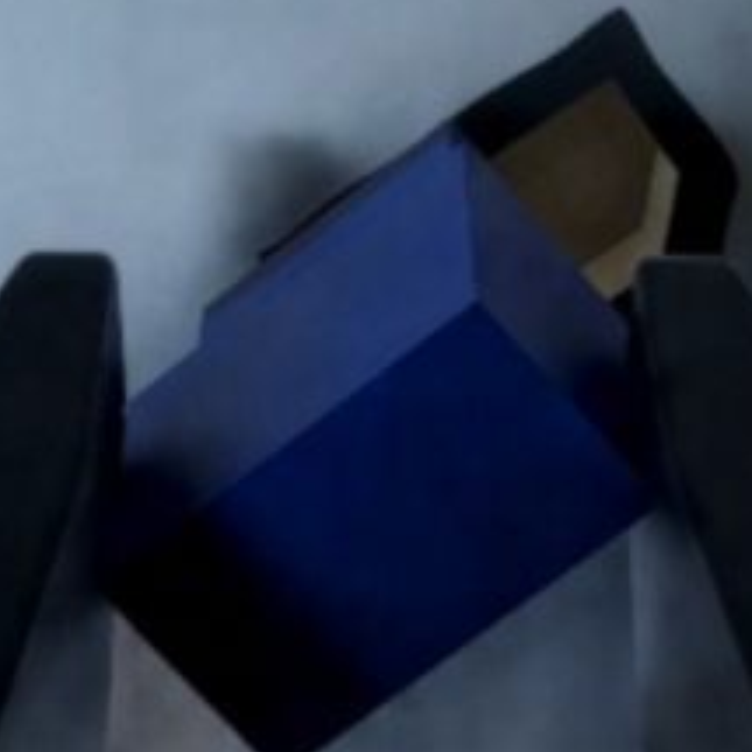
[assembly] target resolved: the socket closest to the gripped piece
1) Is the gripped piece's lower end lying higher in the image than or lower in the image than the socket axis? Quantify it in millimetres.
0 mm

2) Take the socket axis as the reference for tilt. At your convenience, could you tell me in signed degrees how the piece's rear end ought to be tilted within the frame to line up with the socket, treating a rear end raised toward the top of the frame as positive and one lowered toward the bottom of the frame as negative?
+14°

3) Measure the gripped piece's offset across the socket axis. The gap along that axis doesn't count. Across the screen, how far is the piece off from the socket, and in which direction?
8 mm to the left

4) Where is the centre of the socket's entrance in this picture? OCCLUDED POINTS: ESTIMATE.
(520, 250)

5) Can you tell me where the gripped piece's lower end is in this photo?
(373, 269)

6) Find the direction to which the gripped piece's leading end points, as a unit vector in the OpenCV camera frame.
[0.05, -0.28, 0.96]

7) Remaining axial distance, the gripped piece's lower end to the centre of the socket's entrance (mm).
Can't tell exactly from nearly end-on: about 0 to 8 mm. A look from the side would settle it.

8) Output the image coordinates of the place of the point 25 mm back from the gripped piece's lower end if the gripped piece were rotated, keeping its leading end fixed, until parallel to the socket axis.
(367, 389)

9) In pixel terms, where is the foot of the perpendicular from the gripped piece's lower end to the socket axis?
(524, 268)

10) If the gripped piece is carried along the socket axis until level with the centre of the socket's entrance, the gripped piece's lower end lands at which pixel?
(374, 252)

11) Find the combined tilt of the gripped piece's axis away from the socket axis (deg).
14 deg
